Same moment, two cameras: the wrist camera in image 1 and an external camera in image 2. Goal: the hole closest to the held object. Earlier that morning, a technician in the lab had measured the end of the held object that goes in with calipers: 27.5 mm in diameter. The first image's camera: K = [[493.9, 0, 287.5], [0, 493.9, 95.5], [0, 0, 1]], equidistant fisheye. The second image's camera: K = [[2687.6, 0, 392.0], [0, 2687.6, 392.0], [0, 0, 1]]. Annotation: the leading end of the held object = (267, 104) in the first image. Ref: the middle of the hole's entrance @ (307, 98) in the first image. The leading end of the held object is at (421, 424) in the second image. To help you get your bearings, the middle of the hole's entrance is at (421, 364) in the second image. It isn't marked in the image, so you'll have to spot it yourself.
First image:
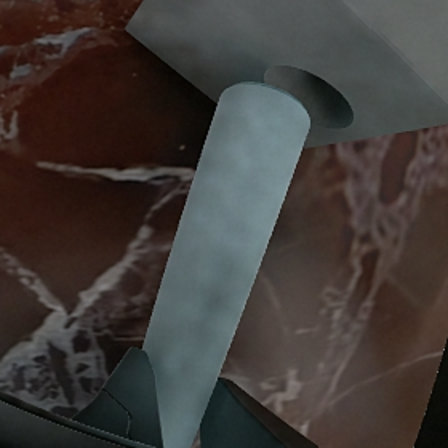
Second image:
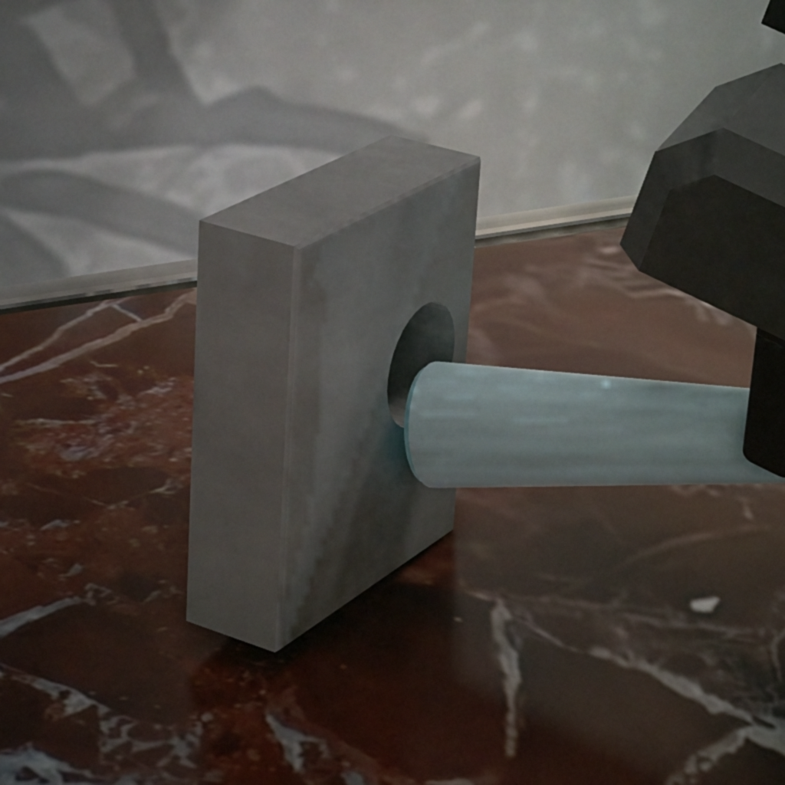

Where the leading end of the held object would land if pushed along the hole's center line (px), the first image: (274, 93)

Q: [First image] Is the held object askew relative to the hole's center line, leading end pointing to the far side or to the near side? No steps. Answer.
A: Far side

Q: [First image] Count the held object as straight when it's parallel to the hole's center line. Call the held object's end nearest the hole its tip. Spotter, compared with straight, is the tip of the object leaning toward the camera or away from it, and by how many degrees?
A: Away from the camera, 8°
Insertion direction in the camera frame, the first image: [0.47, -0.77, 0.43]

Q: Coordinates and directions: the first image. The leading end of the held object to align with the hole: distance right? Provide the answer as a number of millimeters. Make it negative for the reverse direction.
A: 9

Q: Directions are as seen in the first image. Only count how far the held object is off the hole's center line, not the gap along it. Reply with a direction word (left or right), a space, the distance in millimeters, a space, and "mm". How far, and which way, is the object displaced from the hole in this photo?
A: left 9 mm
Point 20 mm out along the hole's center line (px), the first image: (274, 156)
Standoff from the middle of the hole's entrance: 4 mm
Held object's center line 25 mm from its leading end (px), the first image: (242, 178)
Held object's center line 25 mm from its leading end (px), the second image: (528, 428)
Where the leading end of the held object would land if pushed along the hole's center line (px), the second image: (404, 419)

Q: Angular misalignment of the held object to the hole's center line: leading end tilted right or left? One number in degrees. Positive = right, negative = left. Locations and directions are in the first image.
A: -11

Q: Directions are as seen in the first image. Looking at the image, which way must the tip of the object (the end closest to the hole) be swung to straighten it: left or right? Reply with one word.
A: right

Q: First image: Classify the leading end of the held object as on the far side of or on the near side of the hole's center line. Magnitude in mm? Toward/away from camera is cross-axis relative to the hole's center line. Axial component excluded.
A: Far side, 8 mm

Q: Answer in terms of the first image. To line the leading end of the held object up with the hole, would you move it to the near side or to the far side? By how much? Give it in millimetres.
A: Near side, 8 mm
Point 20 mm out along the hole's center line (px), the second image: (500, 387)
